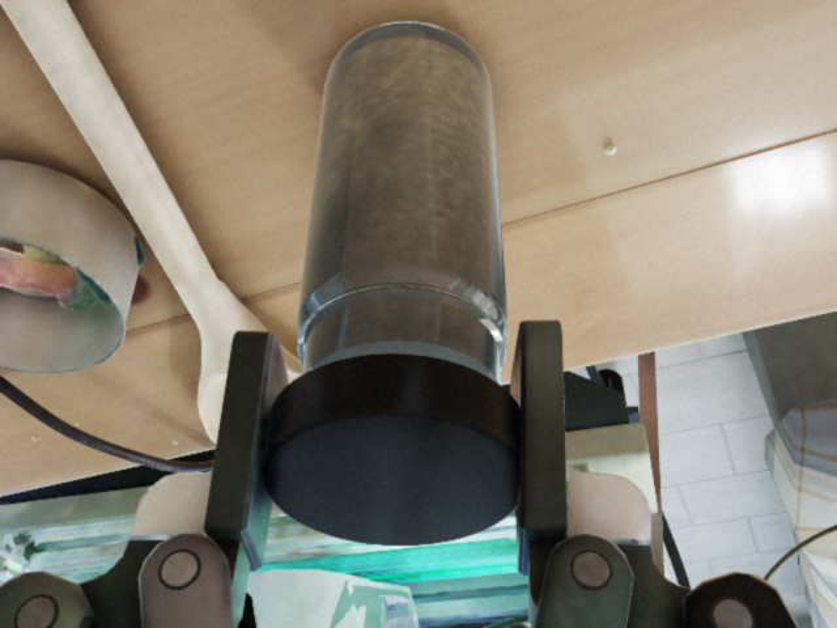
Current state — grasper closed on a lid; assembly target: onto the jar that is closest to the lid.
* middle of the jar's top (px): (400, 399)
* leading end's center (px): (397, 431)
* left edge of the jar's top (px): (299, 396)
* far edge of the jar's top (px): (399, 447)
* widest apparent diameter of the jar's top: 201 px
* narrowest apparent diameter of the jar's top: 106 px
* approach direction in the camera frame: [0.01, -0.79, 0.61]
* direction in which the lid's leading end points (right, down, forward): [0.01, -0.76, 0.65]
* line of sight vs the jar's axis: 58.3°
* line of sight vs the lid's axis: 57.0°
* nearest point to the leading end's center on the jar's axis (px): (399, 438)
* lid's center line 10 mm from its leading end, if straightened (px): (395, 485)
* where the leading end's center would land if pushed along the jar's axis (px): (398, 392)

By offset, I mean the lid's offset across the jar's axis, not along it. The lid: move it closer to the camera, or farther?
Farther

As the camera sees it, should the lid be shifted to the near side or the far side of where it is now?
the far side

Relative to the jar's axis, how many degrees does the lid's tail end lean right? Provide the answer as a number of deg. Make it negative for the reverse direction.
-0.4

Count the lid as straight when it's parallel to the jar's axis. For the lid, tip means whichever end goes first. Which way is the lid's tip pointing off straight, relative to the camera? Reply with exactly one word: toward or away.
away

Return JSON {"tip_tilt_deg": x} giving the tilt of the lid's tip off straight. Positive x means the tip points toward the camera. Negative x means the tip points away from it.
{"tip_tilt_deg": -3.4}
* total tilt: 3.4°
